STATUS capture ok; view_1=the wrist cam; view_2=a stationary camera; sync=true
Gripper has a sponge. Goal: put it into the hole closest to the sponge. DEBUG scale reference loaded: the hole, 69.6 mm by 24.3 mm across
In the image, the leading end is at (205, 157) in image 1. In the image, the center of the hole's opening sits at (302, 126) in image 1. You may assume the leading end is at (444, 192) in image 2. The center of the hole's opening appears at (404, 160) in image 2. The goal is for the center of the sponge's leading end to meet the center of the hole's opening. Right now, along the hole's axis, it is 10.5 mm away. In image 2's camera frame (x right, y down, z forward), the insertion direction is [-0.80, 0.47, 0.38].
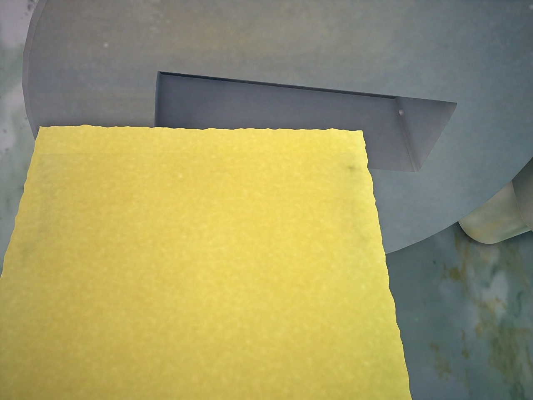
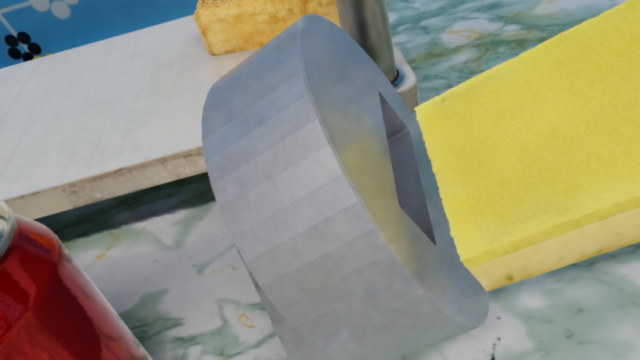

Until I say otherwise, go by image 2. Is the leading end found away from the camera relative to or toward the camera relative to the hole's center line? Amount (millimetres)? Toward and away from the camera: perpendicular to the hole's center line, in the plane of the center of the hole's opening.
16 mm toward

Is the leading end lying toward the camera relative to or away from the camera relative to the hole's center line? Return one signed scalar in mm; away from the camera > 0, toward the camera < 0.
-16

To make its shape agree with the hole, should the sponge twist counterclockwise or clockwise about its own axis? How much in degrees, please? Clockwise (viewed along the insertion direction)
7° clockwise

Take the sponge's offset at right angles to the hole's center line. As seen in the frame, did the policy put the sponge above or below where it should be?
Below

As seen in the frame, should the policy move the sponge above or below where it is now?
Above

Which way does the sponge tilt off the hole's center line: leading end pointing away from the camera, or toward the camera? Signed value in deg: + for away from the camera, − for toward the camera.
-3
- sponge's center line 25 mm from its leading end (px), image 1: (203, 256)
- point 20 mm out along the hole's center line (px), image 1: (312, 190)
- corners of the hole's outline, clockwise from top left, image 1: (157, 70), (458, 102), (419, 172), (151, 150)
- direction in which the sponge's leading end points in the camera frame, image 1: [-0.04, -0.82, 0.57]
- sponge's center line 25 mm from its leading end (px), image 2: (518, 161)
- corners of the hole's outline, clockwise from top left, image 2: (378, 89), (408, 129), (437, 248), (398, 205)
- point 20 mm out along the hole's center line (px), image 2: (453, 133)
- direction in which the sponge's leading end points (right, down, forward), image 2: [-0.85, 0.40, 0.34]
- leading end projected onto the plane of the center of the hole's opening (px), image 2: (416, 206)
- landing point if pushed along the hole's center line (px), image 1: (205, 125)
